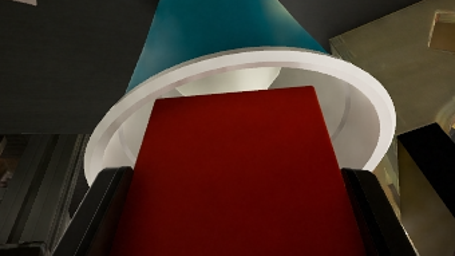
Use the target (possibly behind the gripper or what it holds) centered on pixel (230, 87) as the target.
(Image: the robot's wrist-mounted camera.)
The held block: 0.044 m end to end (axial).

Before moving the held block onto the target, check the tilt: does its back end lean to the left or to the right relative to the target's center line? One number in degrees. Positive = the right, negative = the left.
-8.9
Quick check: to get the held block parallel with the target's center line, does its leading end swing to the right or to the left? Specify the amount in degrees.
left, 8.9°
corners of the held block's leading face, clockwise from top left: x=154, y=97, x=314, y=83, x=308, y=174, x=189, y=180
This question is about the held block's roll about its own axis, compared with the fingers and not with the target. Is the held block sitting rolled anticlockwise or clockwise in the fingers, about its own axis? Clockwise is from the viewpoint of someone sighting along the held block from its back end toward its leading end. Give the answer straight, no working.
anticlockwise
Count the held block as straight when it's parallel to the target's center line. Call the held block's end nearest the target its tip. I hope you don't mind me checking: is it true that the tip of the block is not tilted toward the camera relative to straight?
Yes
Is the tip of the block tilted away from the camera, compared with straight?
Yes
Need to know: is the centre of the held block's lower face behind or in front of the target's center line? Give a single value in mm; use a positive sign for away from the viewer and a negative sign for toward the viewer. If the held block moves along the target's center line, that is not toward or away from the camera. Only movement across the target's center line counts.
-12.5
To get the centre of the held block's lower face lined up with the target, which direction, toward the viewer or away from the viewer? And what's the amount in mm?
away, 12.5 mm
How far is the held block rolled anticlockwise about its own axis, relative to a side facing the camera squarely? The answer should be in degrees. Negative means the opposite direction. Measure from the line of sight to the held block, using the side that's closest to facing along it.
+6.1
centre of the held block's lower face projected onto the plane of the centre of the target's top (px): x=225, y=66
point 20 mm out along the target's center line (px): x=237, y=123
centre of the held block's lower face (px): x=240, y=140
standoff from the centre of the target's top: 36.7 mm
